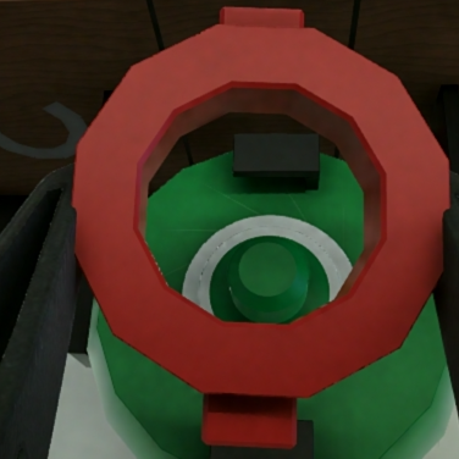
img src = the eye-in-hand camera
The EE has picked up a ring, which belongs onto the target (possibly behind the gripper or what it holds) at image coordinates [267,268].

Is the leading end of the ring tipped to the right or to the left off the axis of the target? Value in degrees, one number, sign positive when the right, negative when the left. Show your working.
Leading end at [254, 217]
10 mm back along its center line: [258, 205]
If it were straight, that would be at [252, 192]
The difference has a component of 5.4 px to the right
At about 5.9 px/mm, that's 5.4 / 5.9 = 0.9 mm
Its back end leans asin(0.9 / 10) = 5° that way, so its leading end points to the left
Answer: -5

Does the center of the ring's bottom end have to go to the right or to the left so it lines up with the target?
Right

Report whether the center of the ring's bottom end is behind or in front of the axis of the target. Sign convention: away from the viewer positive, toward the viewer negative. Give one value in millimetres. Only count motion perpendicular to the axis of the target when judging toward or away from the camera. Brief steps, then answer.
Leading end at [254, 217], target at [267, 268]
Gap along the axis ≈ 43.0 mm
Pushed straight on, it lands at [262, 290]
Its miss has a component of 21.4 px toward the viewer
Scale that way ≈ 3.92 px/mm
Offset = 21.4 / 3.92 = 5.5 mm
Answer: -5.5

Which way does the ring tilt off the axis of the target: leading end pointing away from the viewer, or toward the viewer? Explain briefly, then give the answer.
Leading end at [254, 217]
10 mm back along its center line: [258, 205]
If it were straight, that would be at [252, 192]
The difference has a component of 12.6 px toward the viewer
At about 5.29 px/mm, that's 12.6 / 5.29 = 2.4 mm
Its back end leans asin(2.4 / 10) = 14° that way, so its leading end points away from the viewer
Answer: Away

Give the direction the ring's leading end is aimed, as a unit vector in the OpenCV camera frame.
[0.01, 0.19, 0.98]

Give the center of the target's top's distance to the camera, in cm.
16.8 cm

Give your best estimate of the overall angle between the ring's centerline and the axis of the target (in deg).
15
